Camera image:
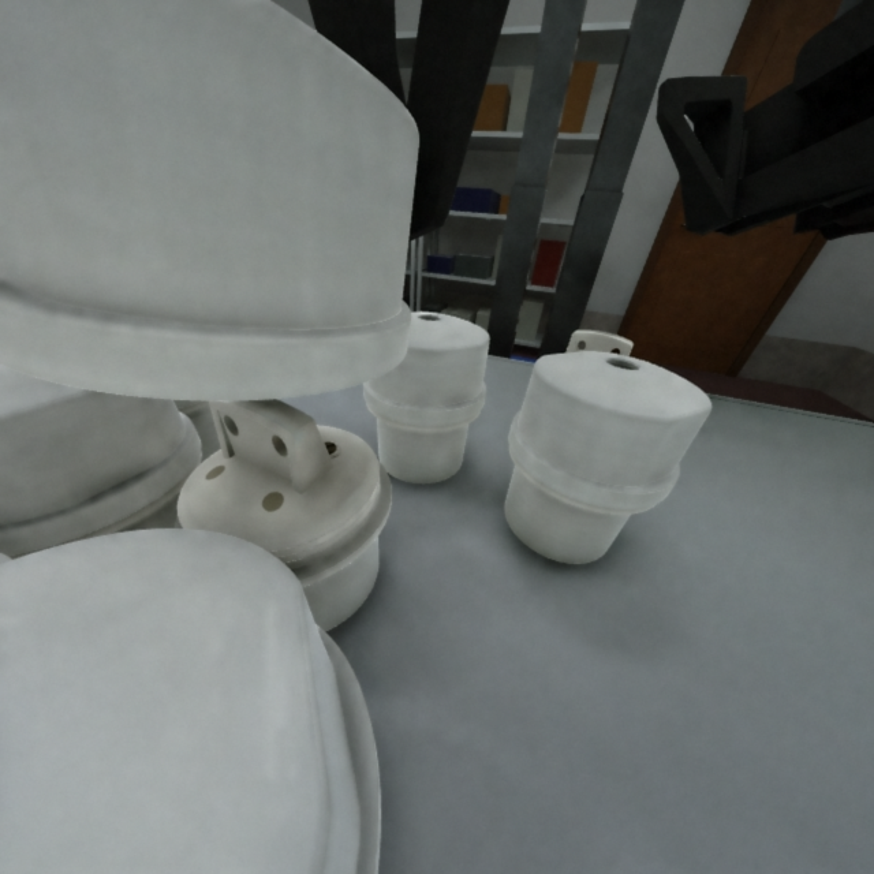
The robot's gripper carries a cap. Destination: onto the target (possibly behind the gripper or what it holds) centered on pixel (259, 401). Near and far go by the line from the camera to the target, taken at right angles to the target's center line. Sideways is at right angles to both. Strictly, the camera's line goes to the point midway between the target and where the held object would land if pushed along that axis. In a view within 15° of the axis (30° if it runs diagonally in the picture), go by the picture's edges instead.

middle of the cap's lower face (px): (245, 322)
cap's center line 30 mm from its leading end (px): (203, 22)
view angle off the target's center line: 64°
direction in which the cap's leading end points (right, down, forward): [-0.20, 0.82, 0.54]
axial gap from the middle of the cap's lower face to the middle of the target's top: 16.5 mm
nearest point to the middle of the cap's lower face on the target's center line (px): (234, 314)
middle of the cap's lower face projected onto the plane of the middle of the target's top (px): (269, 414)
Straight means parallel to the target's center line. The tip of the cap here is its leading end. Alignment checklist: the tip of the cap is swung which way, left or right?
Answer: left
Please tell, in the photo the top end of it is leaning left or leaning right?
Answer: right
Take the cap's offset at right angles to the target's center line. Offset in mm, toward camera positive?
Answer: 5.6 mm
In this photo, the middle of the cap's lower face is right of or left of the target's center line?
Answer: right
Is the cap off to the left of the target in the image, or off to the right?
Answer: It's off to the right.
